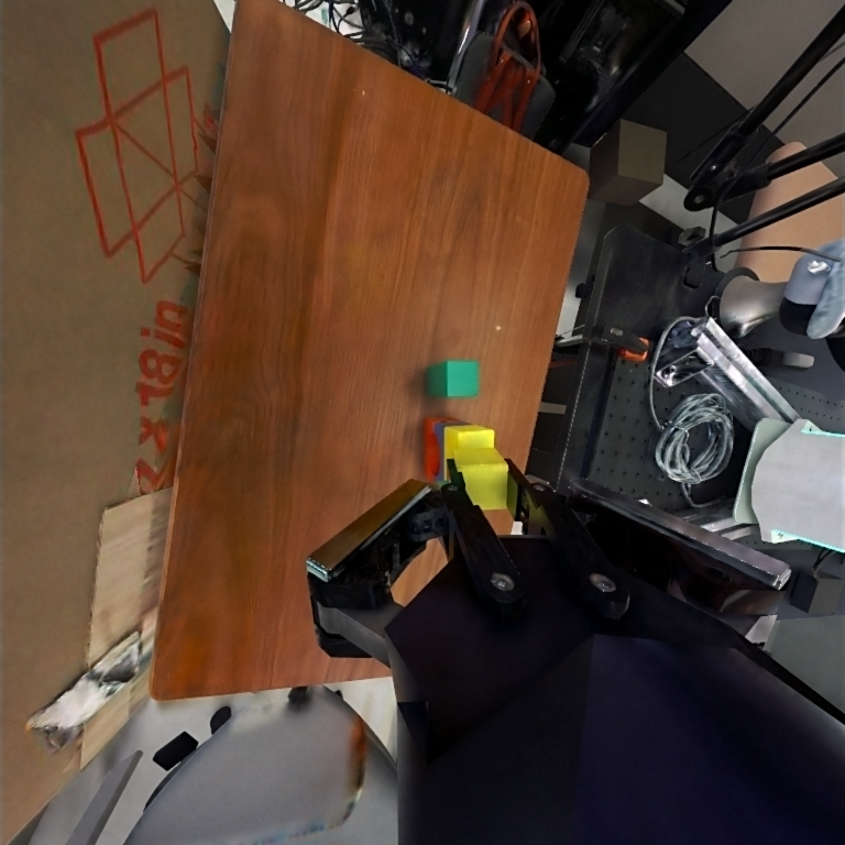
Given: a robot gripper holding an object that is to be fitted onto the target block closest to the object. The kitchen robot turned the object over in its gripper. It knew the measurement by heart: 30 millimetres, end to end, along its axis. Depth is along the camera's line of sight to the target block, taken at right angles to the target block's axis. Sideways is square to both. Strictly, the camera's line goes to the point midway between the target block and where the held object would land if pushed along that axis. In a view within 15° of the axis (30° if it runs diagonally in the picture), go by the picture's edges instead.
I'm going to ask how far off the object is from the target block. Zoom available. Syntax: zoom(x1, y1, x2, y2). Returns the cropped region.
zoom(370, 350, 570, 550)
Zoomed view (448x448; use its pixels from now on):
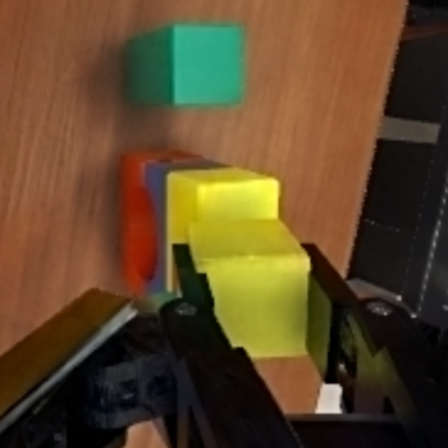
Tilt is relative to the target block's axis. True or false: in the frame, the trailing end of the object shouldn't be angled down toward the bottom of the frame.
True
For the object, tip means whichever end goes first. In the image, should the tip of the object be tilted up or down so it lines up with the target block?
down
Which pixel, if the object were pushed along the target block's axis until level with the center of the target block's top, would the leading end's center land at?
(222,256)
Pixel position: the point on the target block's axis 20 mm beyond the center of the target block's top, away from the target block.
(270,294)
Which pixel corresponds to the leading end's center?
(233,263)
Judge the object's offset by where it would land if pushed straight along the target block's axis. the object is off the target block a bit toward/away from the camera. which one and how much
toward, 8.1 mm
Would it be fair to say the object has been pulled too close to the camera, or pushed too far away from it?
pulled
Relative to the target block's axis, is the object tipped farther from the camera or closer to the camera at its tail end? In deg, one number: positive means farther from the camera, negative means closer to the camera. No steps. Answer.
-9
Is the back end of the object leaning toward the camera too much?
Yes
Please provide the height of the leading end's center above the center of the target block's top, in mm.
7.6 mm
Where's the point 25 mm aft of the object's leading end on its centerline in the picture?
(251,301)
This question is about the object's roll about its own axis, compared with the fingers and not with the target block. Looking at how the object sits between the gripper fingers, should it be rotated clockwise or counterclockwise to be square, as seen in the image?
Clockwise
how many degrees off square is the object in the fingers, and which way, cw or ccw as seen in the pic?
3° ccw
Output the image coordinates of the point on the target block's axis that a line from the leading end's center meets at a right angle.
(249,280)
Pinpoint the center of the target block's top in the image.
(238,273)
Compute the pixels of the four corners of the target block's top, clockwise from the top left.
(197,183), (280,178), (276,356), (196,367)
